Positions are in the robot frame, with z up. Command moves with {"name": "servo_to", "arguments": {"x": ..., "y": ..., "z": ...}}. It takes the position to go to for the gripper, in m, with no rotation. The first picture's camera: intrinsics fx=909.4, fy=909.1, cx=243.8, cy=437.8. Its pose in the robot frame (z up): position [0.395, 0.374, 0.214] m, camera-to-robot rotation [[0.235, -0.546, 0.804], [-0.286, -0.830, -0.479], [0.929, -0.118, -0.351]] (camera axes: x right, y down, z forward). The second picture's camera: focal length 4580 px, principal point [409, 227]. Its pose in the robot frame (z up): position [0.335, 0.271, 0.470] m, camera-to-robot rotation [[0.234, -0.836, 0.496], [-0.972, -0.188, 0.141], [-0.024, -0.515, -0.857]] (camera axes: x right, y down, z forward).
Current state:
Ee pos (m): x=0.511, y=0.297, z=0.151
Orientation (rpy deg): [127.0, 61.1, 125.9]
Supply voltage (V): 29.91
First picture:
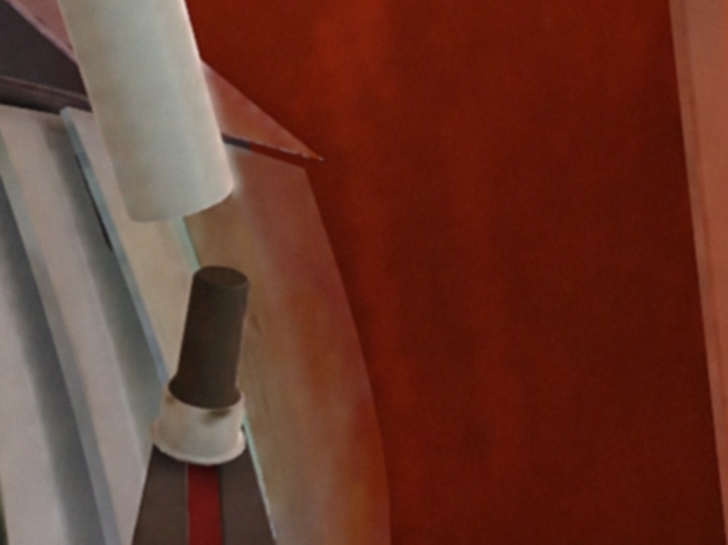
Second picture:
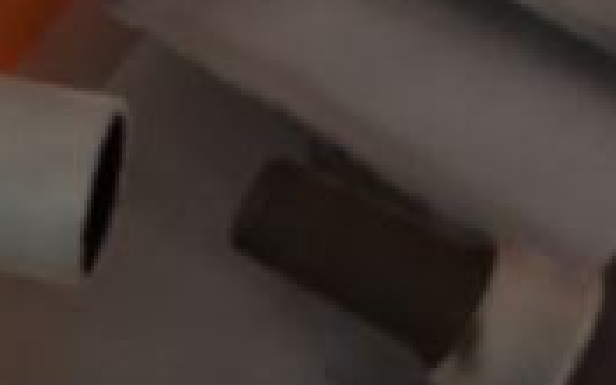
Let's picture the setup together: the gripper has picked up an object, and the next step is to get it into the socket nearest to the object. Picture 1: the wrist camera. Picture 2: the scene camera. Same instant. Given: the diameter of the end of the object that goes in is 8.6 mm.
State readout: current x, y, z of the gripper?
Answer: x=0.511, y=0.297, z=0.151
